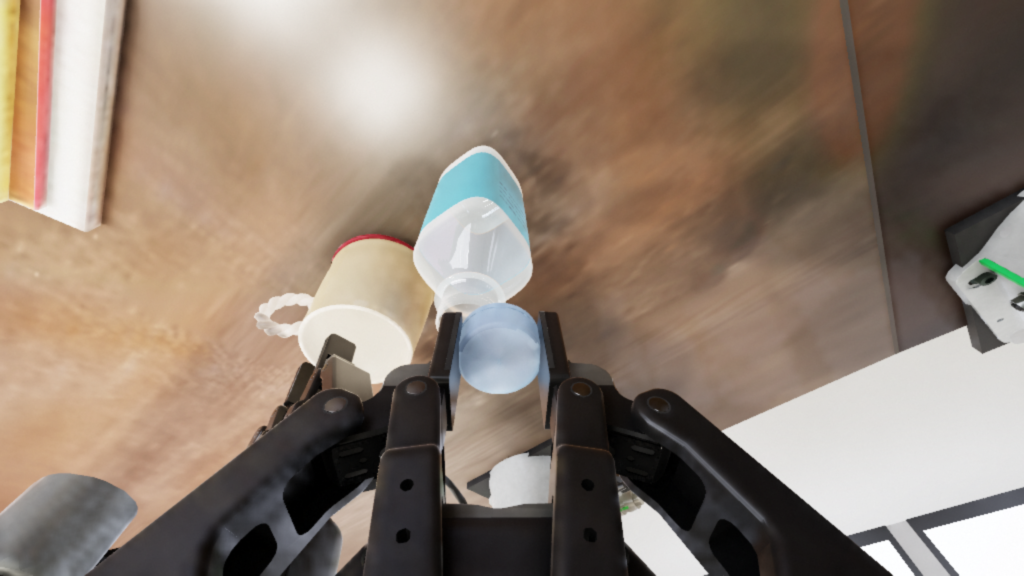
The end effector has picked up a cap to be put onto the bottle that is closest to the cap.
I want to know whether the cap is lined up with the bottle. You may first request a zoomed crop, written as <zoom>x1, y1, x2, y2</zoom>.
<zoom>410, 200, 630, 420</zoom>
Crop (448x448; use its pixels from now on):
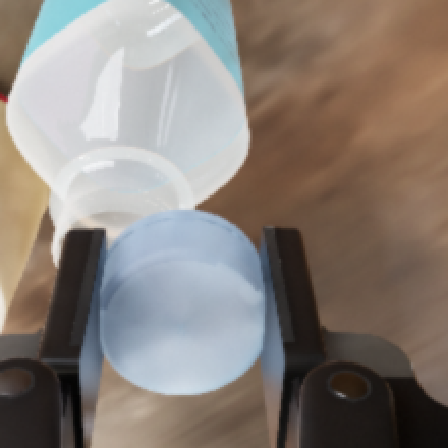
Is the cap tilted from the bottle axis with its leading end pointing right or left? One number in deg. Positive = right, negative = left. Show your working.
Leading end at [182, 280]
10 mm back along its center line: [182, 310]
If it were straight, that would be at [182, 319]
The difference has a component of 0.6 px left
At about 5.58 px/mm, that's 0.6 / 5.58 = 0.1 mm
Its back end leans asin(0.1 / 10) = 1° that way, so its leading end points right
Answer: 1
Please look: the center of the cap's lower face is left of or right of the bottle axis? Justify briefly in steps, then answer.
Leading end at [182, 280], bottle at [117, 257]
Gap along the axis ≈ 11.3 mm
Pushed straight on, it lands at [181, 241]
Its miss has a component of 63.2 px right
Scale that way ≈ 4.92 px/mm
Offset = 63.2 / 4.92 = 12.8 mm
Answer: Right
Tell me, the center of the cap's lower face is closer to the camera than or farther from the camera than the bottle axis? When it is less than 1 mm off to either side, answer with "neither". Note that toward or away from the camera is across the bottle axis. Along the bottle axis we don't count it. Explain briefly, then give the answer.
Leading end at [182, 280], bottle at [117, 257]
Gap along the axis ≈ 11.3 mm
Pushed straight on, it lands at [181, 241]
Its miss has a component of 17.9 px closer to the camera
Scale that way ≈ 3.7 px/mm
Offset = 17.9 / 3.7 = 4.8 mm
Answer: Closer
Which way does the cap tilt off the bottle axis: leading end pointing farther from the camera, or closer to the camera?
Farther
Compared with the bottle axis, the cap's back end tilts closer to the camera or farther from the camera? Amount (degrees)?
Closer, 12°
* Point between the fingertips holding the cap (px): [182, 270]
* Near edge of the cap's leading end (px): [187, 207]
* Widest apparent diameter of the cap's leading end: 163 px
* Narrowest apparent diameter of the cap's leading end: 139 px
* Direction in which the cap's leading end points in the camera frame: [-0.04, -0.40, 0.92]
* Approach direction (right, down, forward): [-0.03, -0.59, 0.81]
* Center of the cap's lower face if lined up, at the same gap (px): [114, 296]
